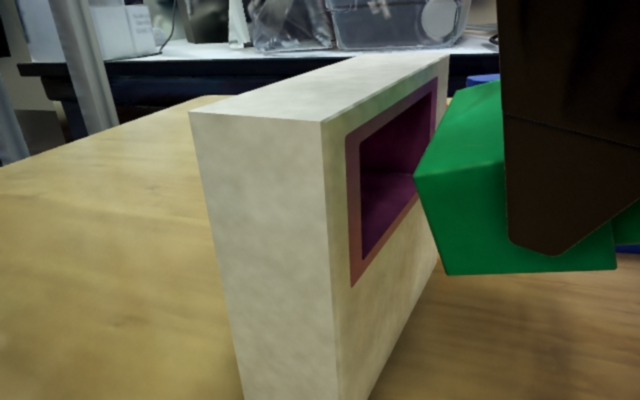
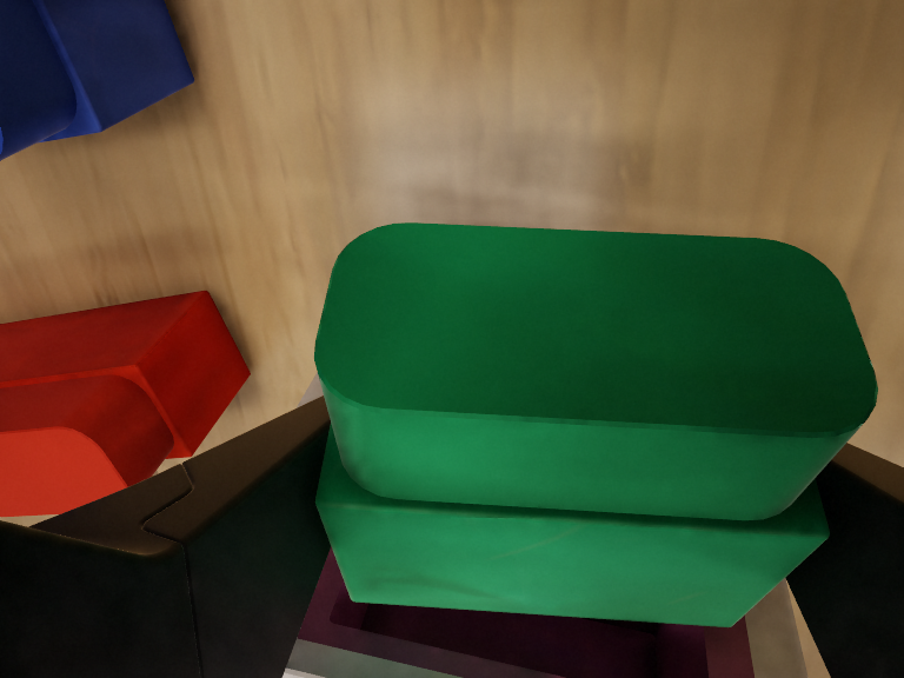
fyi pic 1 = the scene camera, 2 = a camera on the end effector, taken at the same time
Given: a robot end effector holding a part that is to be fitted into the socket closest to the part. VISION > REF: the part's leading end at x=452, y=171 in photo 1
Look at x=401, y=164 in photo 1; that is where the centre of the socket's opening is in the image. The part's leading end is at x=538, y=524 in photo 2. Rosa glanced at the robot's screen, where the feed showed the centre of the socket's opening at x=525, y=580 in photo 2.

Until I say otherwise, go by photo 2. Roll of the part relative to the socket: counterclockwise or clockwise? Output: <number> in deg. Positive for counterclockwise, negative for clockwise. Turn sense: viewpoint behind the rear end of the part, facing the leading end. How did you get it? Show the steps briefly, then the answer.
Across its leading end, its midline runs from x=362, y=513 to x=718, y=535
Matched to the socket, that would run from x=367, y=490 to x=721, y=560
So it's rolled about 8° counterclockwise
So: 8
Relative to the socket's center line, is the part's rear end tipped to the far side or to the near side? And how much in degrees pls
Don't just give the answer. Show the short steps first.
If it were straight, the part would be seen about 41° from end-on
It's seen about 24° from end-on
Its rear end leans 41 - 24 = 17° to the near side, so its leading end points to the far side
So: 17° to the near side
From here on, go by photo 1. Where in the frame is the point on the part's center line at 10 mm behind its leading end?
x=485, y=165
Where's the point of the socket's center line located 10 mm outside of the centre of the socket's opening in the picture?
x=432, y=168
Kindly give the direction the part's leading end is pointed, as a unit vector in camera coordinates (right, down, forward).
[-0.83, 0.13, 0.54]
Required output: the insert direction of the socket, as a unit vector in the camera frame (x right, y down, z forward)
[-0.88, -0.15, 0.46]
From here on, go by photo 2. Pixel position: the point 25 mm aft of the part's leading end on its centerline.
x=554, y=457
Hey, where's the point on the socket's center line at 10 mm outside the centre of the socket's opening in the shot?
x=532, y=546
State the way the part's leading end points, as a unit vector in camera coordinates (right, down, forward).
[0.00, 0.61, 0.79]
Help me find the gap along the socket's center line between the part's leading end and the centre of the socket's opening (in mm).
16.2
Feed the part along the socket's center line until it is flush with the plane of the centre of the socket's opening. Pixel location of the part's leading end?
x=526, y=579
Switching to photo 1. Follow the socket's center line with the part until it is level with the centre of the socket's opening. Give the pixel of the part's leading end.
x=401, y=165
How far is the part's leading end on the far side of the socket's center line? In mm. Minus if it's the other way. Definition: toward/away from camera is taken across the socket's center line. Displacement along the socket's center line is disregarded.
-0.1
